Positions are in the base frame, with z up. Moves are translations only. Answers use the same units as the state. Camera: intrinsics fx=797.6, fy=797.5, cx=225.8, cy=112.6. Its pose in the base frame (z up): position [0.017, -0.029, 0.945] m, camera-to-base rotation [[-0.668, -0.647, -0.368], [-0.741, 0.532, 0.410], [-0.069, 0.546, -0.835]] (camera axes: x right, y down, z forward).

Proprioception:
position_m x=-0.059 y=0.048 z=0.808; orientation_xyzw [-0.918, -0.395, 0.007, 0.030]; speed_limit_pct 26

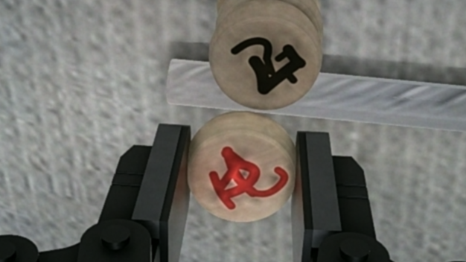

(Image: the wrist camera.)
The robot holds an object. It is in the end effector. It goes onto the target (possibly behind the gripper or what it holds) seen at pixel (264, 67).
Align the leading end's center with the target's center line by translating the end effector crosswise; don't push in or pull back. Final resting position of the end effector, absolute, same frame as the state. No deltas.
x=-0.047 y=0.031 z=0.808
